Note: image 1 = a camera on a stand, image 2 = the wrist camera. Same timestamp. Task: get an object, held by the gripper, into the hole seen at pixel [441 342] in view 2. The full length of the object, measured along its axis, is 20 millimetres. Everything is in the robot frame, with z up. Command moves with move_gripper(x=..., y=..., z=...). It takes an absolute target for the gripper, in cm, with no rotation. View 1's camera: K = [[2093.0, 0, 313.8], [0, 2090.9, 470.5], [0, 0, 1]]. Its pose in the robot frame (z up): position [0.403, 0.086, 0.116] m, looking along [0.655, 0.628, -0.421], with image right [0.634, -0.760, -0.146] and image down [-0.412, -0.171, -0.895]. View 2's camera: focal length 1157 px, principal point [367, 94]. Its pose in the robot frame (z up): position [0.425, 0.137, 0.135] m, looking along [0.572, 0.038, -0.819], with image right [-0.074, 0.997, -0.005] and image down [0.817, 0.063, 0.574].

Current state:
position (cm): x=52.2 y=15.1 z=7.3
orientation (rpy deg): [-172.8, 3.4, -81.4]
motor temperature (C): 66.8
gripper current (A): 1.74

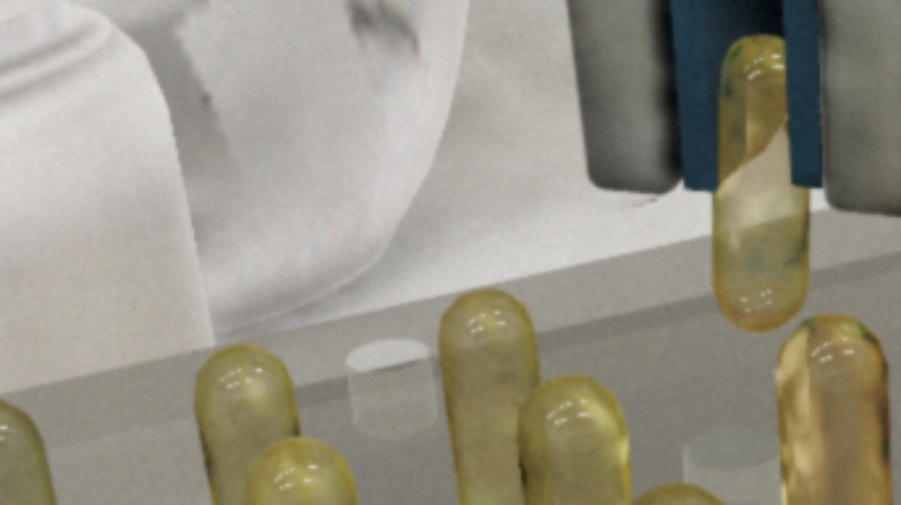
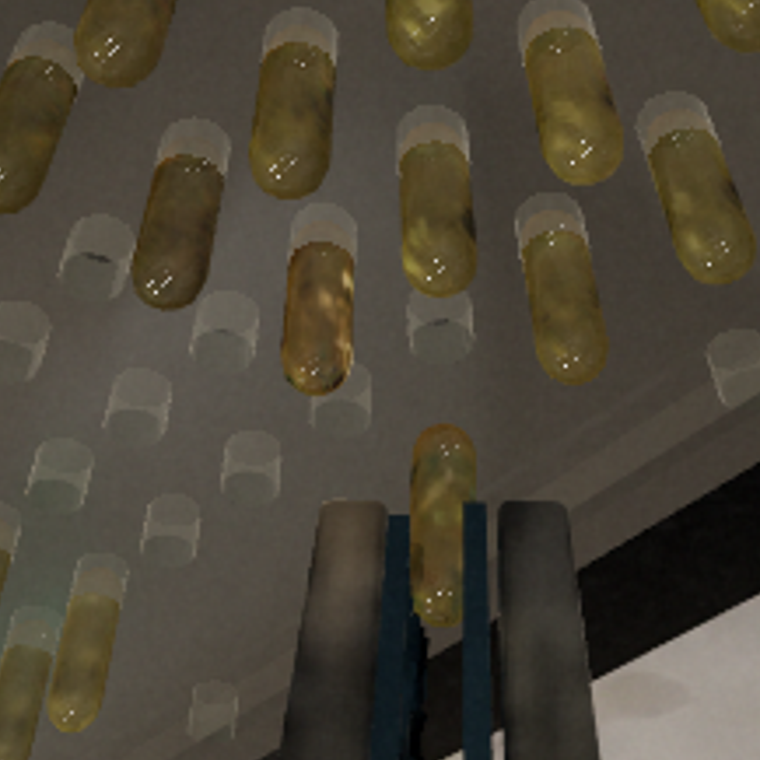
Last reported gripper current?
1.74 A

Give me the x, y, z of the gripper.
x=52.2 y=15.1 z=7.3

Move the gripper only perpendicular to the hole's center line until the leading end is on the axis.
move_gripper(x=51.7, y=15.0, z=7.3)
